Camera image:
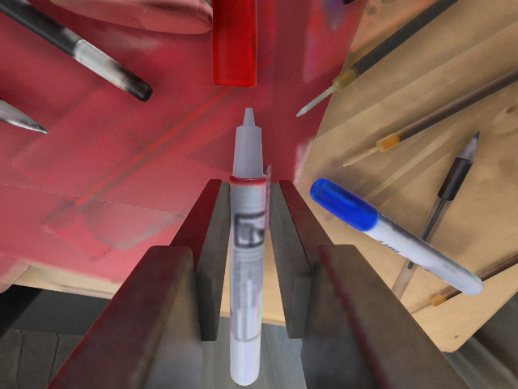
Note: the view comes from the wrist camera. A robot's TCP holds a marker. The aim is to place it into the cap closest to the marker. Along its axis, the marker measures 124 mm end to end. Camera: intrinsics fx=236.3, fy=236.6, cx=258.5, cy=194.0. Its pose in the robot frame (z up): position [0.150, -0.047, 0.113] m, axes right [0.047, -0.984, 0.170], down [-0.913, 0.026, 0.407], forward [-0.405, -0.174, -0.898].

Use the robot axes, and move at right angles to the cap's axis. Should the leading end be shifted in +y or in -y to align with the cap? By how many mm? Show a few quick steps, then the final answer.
Move right ≈ -5.5 mm, along [0.00, -0.99, 0.10]
Move away from the camera ≈ 8.1 mm, along [0.02, -0.10, -0.99]
y: -5.5 × -0.99 + 8.1 × -0.1 = 4.6 mm
Final answer: +y, 4.6 mm
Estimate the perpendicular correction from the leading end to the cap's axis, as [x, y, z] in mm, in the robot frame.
[0.2, 4.6, -8.7]
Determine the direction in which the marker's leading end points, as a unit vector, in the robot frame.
[0.99, -0.02, -0.14]
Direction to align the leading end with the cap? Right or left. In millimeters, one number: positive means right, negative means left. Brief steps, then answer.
Leading end at (249, 108), cap at (234, 86)
Gap along the axis ≈ 6.8 mm
Pushed straight in, it lands at (249, 87)
Its miss has a component of 15.3 px right
Scale that way ≈ 2.79 px/mm
Offset = 15.3 / 2.79 = 5.5 mm
Final answer: -5.5
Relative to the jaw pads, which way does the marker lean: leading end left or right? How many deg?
right, 1 degree
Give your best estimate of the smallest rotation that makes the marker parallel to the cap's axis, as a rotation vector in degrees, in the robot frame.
[0, -9, 1]
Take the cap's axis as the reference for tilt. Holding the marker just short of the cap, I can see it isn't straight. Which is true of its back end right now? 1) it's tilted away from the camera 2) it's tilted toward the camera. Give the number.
2
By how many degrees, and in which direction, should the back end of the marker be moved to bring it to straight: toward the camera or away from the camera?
9°, away from the camera
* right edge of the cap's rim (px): (252, 87)
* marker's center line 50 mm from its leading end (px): (245, 236)
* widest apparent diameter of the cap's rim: 37 px
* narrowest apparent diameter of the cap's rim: 0 px
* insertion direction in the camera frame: [0.05, -0.91, -0.42]
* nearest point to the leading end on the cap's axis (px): (234, 105)
